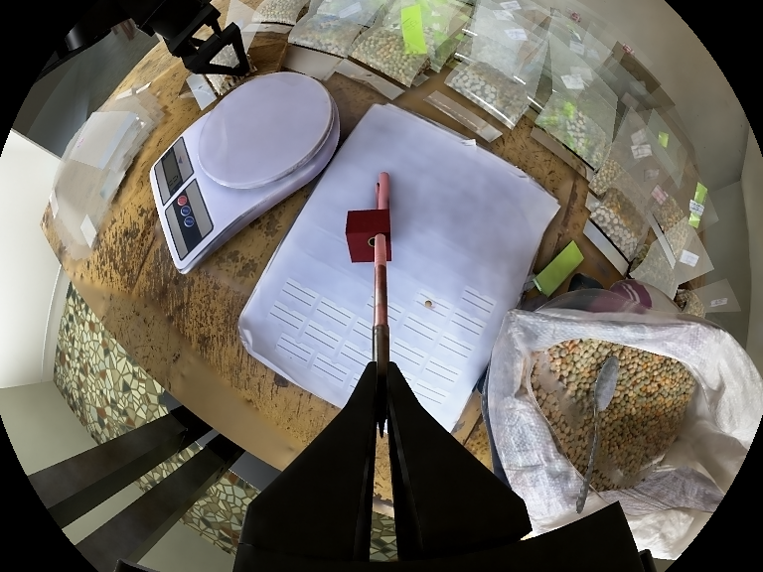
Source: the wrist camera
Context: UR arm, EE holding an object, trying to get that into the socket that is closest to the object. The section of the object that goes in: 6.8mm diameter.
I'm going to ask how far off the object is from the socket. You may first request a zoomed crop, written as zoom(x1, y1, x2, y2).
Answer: zoom(330, 200, 430, 300)
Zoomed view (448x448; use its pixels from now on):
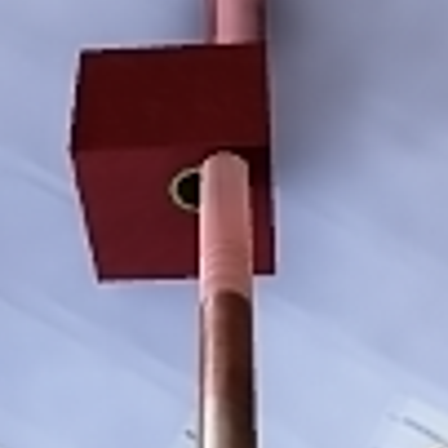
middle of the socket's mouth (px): [202, 189]
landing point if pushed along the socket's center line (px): [225, 160]
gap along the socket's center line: 1.4 mm
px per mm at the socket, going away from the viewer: 4.5

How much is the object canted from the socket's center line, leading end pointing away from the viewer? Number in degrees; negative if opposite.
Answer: 10.7
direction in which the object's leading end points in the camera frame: [-0.01, -0.71, 0.70]
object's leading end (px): [225, 167]
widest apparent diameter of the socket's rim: 54 px
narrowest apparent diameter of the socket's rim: 36 px

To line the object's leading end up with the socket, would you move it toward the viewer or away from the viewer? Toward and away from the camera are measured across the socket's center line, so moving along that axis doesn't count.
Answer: away

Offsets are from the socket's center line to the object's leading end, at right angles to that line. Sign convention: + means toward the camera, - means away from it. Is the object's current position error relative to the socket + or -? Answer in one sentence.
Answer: The error is +.
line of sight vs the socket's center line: 47.3°
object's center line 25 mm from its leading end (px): [225, 278]
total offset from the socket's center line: 7.2 mm
